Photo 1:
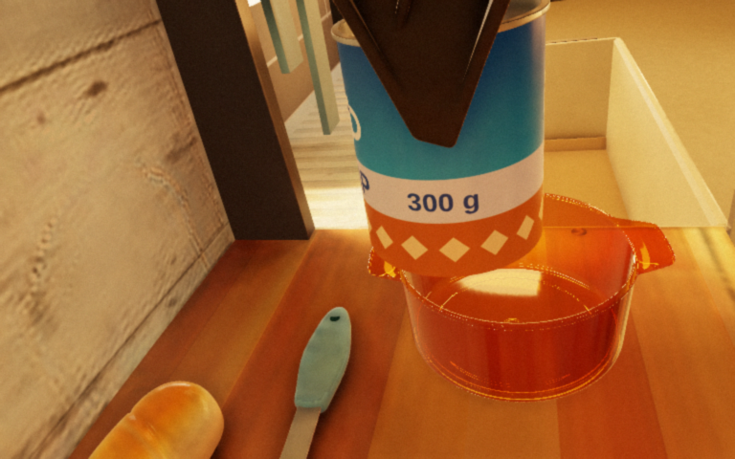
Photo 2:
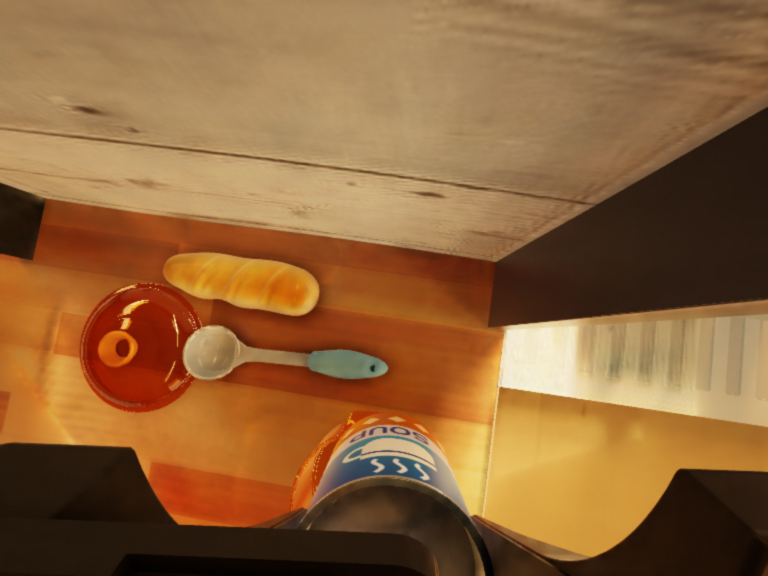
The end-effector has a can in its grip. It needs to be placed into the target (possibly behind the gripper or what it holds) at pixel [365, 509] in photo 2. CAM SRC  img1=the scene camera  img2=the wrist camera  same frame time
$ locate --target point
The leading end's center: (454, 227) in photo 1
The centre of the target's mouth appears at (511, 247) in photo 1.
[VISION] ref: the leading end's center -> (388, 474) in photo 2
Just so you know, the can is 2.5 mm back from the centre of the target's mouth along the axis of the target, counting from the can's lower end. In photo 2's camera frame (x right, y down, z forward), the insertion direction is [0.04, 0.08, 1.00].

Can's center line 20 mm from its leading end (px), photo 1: (450, 180)
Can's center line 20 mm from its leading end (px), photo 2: (388, 493)
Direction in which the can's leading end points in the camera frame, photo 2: [0.02, 0.08, 1.00]
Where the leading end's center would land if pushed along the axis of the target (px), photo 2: (389, 472)
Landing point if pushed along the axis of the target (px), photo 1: (454, 233)

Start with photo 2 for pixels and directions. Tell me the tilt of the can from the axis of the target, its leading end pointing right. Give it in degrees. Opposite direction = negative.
-1.2

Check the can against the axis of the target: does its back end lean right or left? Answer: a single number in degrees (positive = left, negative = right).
-1.2

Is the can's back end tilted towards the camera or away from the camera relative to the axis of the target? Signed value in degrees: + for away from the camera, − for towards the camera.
0.0

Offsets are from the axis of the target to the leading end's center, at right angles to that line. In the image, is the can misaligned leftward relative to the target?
No

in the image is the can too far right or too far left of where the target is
too far right

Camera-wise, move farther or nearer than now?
Farther

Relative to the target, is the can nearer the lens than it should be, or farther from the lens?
Nearer

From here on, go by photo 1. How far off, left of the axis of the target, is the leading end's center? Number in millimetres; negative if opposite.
+20.6

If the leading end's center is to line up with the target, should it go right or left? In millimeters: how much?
20.6 mm right
